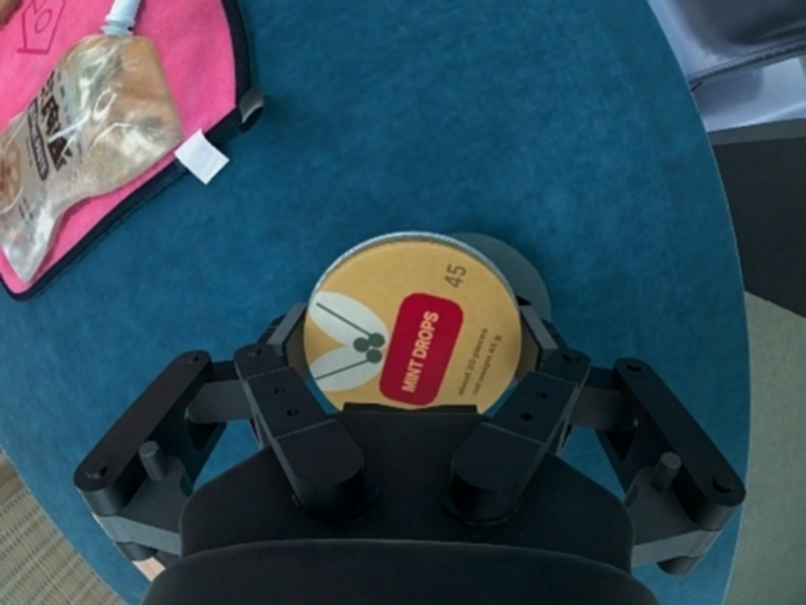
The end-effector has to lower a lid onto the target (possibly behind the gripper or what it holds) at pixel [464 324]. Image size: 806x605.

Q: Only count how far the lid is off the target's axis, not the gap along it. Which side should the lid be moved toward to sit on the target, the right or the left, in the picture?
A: right
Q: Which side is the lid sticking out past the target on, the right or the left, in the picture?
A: left
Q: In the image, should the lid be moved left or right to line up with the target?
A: Right
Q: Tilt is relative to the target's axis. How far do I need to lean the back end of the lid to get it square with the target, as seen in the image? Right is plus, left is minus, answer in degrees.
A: -4°
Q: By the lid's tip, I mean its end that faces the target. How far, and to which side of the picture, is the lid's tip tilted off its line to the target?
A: 4° to the left
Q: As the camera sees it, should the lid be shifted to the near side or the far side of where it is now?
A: the far side
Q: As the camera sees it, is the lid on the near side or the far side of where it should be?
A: the near side
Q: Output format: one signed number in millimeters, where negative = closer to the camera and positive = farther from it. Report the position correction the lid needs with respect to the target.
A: 1.9
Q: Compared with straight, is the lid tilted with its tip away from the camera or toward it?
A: It's tilted with its tip toward the camera.
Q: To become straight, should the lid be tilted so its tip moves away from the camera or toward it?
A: It should be tilted so its tip moves away from the camera.
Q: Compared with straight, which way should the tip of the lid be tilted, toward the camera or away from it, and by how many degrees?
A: Away from the camera, 5°
